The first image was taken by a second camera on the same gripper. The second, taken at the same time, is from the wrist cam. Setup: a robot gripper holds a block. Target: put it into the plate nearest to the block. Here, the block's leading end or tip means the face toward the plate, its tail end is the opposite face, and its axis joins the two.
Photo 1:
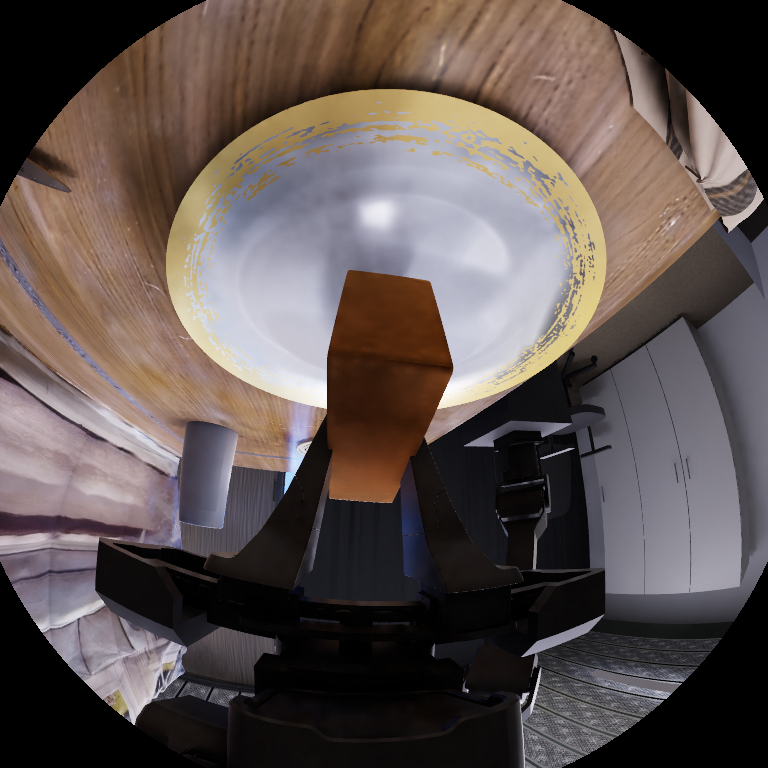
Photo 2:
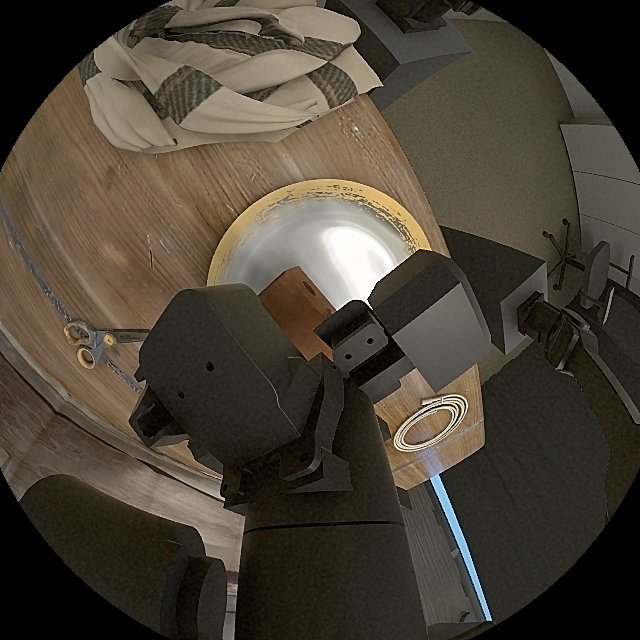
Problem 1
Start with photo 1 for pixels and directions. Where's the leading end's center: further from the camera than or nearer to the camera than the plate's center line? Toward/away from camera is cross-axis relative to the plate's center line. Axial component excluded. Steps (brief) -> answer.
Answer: Photo 1: leading end at [374, 363], plate at [387, 335]
Photo 2: leading end at [319, 317], plate at [329, 307]
Let g be the gap along the axis, d the offset away from photo 1's camera, and s the offset to the right in photo 1
s ≈ -7.5 mm
In photo 1 it looks 14.0 mm out along the axis: 0.81 g + 0.58 d + 0.02 s = 14.0
In photo 2 it looks 5.3 mm out along the axis: 0.45 g + 0.79 d - 0.41 s = 5.3
Solving: g = 26.1 mm, d = -12.0 mm
So: Nearer

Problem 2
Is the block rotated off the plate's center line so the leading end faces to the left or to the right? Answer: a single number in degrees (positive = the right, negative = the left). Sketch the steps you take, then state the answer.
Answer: Leading end at [374, 363]
50 mm back along its center line: [371, 449]
If it were straight, that would be at [373, 462]
The difference has a component of 1.4 px to the left
At about 2.41 px/mm, that's 1.4 / 2.41 = 0.6 mm
Its tail end leans asin(0.6 / 50) = 1° that way, so its leading end points to the right
So: +1

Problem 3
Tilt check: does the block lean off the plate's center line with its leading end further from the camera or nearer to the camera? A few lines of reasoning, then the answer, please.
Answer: If it were straight, the block would be seen about 60° from end-on
It's seen about 42° from end-on
Its tail end leans 60 - 42 = 18° nearer to the camera, so its leading end points further from the camera
So: Further
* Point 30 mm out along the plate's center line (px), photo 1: [388, 381]
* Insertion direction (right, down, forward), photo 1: [-0.01, -0.90, 0.44]
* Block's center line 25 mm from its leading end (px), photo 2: [316, 325]
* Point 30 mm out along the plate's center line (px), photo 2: [335, 320]
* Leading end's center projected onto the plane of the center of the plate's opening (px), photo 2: [316, 305]
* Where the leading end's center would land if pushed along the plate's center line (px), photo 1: [374, 322]
